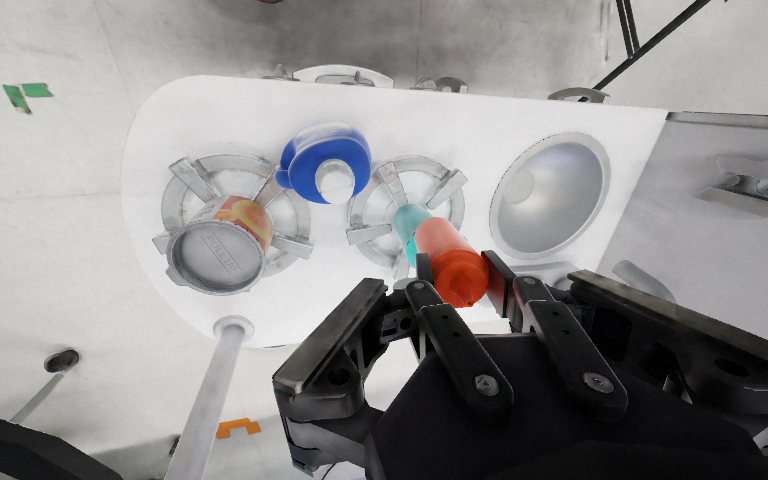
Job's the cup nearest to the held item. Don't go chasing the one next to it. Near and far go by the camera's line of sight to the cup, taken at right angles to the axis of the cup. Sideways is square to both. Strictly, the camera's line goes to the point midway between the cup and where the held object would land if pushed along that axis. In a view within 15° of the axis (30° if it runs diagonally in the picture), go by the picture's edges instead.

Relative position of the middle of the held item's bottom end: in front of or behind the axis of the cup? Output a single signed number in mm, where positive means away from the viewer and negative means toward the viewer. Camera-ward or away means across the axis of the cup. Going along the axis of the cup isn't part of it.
-13
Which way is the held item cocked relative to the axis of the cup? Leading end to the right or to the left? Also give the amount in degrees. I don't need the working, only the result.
3.9 degrees right
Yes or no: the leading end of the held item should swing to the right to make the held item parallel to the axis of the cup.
no
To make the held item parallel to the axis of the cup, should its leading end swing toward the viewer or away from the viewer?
toward
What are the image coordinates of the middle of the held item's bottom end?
[435, 237]
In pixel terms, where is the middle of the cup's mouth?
[431, 248]
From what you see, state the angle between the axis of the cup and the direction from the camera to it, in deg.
36.1
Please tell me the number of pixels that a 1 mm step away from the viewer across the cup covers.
0.9
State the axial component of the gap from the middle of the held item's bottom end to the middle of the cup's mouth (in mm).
8
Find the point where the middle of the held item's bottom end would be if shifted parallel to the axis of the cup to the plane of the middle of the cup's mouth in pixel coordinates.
[431, 233]
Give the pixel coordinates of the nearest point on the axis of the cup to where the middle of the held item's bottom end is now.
[434, 252]
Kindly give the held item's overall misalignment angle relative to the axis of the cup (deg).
17.2
